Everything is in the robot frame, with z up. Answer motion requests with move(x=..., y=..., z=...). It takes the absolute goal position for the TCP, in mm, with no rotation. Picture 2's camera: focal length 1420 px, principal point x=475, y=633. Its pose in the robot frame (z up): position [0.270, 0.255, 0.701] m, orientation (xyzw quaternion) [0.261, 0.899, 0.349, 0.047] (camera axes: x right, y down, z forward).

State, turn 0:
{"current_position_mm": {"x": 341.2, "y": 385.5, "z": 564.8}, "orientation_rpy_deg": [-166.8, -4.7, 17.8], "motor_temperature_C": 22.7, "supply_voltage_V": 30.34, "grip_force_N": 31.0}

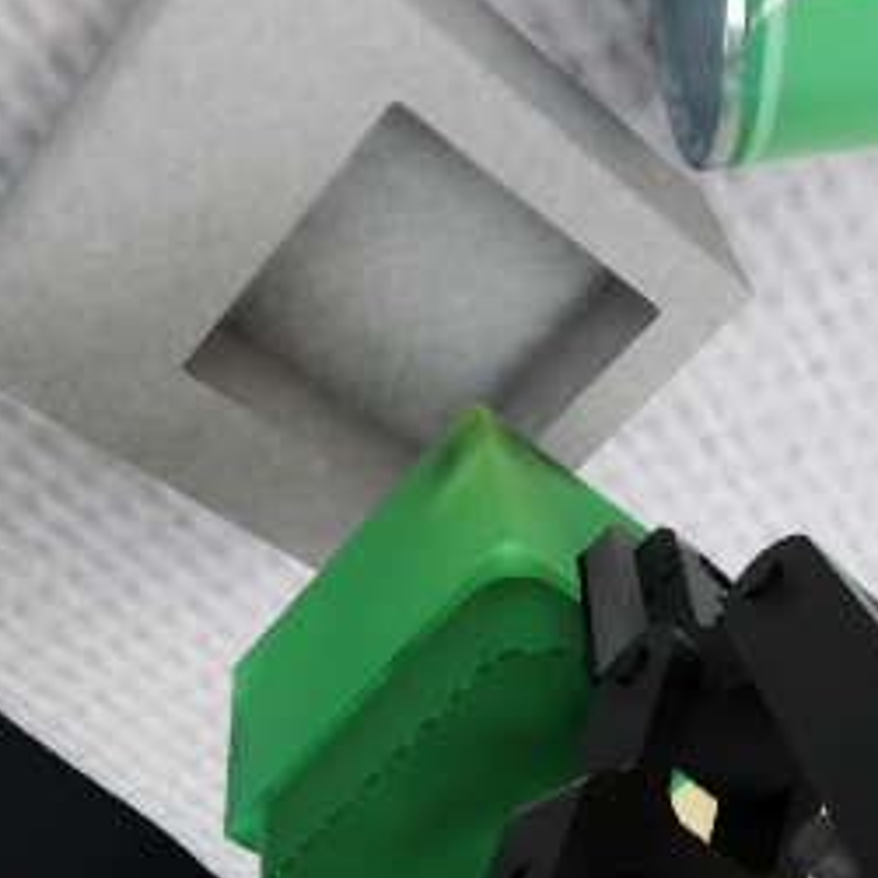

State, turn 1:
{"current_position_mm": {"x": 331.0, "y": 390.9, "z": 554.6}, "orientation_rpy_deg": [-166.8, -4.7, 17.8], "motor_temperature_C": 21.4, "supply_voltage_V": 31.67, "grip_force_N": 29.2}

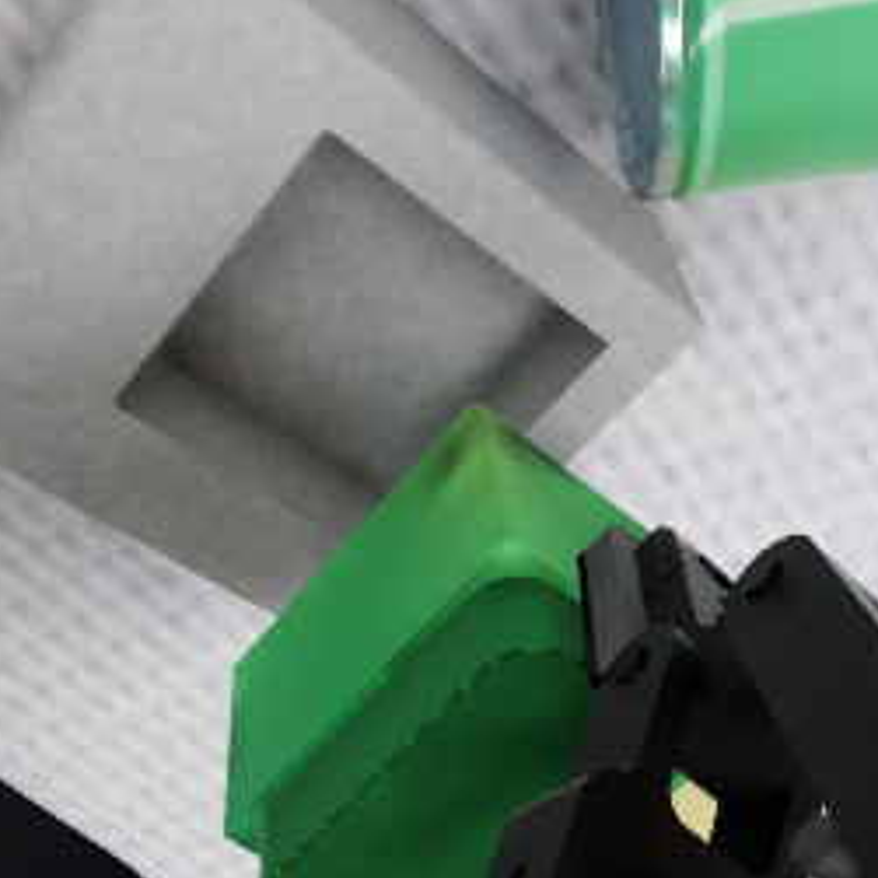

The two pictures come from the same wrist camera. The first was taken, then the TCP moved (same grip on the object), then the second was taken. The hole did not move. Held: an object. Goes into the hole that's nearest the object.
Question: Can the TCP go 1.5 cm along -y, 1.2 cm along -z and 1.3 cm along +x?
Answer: move(x=344.0, y=375.9, z=542.6)
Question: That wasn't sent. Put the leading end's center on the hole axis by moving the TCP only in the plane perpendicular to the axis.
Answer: move(x=334.7, y=359.9, z=554.6)
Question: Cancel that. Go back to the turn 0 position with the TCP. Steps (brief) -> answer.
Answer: Now at {"x": 331.0, "y": 390.9, "z": 554.6}
Move by {"x": 10.2, "y": -5.4, "z": 10.2}
x: 331.0 + 10.2 = 341.2
y: 390.9 - 5.4 = 385.5
z: 554.6 + 10.2 = 564.8
Answer: move(x=341.2, y=385.5, z=564.8)
